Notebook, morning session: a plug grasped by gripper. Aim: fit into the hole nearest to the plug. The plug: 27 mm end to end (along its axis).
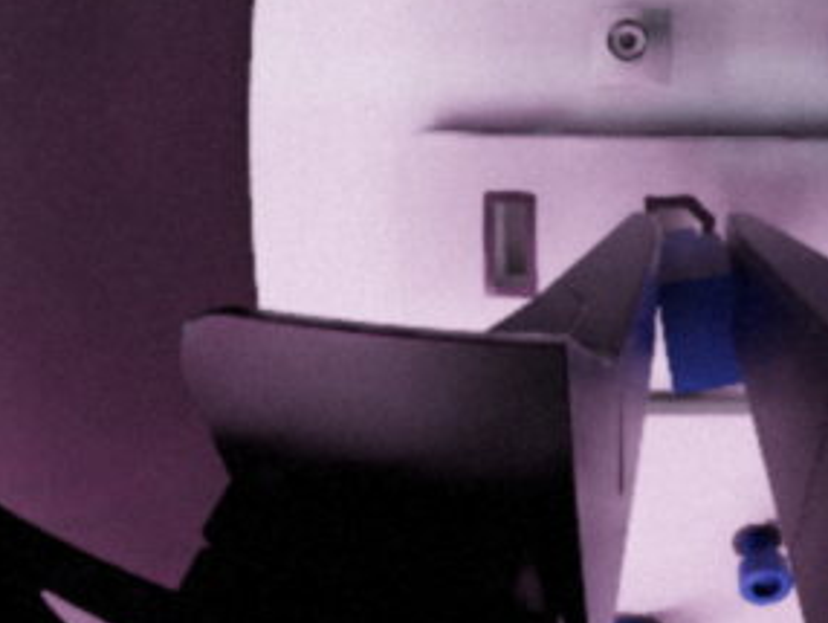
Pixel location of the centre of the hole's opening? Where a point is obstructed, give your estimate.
(678, 249)
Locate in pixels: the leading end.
(688, 267)
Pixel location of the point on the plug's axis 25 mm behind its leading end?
(700, 332)
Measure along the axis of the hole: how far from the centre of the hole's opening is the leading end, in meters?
Can't tell exactly from nearly end-on: probably 0.0080 to 0.0230 m. A look from the side would help.
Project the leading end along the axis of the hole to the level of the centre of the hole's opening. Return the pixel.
(685, 249)
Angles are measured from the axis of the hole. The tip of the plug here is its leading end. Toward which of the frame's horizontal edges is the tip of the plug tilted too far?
Toward the top edge
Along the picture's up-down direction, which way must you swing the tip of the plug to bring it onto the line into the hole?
Downward
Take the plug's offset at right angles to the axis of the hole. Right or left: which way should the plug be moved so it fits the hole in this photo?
left
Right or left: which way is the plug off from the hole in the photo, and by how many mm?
Right, 1.6 mm
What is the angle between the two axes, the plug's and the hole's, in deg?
11.0°
